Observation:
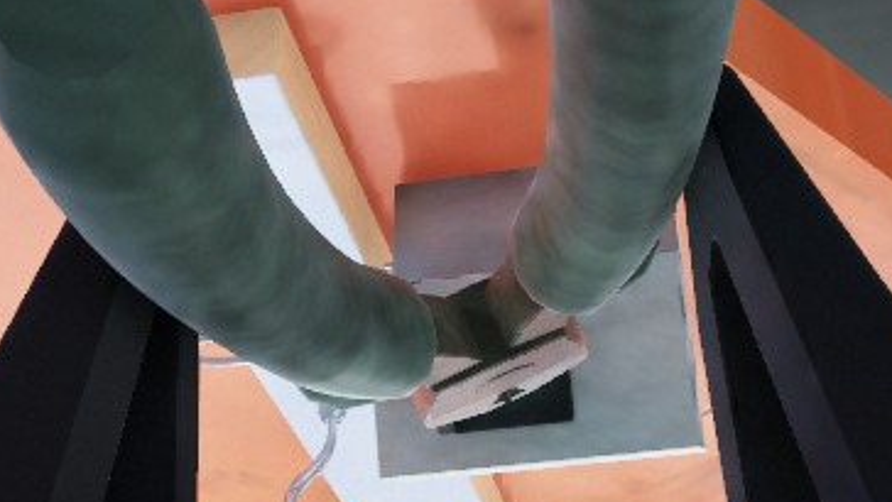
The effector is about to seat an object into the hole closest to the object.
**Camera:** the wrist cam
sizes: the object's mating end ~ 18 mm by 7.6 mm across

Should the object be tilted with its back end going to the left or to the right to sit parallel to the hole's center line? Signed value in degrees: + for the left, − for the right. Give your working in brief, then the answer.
Leading end at (502, 389)
50 mm back along its center line: (486, 332)
If it were straight, that would be at (440, 359)
The difference has a component of 45.4 px to the right
At about 7.77 px/mm, that's 45.4 / 7.77 = 5.8 mm
Its back end leans asin(5.8 / 50) = 7° that way, so its leading end points to the left
Answer: 7
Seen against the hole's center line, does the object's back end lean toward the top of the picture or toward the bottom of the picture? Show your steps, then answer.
Leading end at (502, 389)
50 mm back along its center line: (486, 332)
If it were straight, that would be at (440, 359)
The difference has a component of 27.0 px toward the top of the picture
At about 7.92 px/mm, that's 27.0 / 7.92 = 3.4 mm
Its back end leans asin(3.4 / 50) = 4° that way, so its leading end points toward the bottom of the picture
Answer: up
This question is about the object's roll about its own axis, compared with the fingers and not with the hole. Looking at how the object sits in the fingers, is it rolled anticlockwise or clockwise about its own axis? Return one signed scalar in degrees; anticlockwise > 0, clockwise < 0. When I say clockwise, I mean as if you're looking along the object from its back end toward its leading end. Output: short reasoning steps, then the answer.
Across its leading end, its midline runs from (477, 400) to (528, 377)
Square in the fingers, that would run from (474, 391) to (530, 386)
So it's rolled about 19° anticlockwise
Answer: 19
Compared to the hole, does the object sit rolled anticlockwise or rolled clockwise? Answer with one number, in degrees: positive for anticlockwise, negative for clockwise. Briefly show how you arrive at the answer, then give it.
Across its leading end, its midline runs from (477, 400) to (528, 377)
Matched to the hole, that would run from (474, 391) to (530, 386)
So it's rolled about 19° anticlockwise
Answer: 19
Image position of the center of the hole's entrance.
(501, 390)
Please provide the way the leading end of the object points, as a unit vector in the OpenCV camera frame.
[0.08, 0.30, 0.95]
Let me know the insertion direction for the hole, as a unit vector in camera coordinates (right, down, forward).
[0.20, 0.23, 0.95]
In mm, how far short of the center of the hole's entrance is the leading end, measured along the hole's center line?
Can't tell exactly when looking along the axis: about 0 to 12 mm. A side view would help.
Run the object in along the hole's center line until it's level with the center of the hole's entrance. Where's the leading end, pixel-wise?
(504, 389)
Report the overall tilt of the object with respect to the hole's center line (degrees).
8°
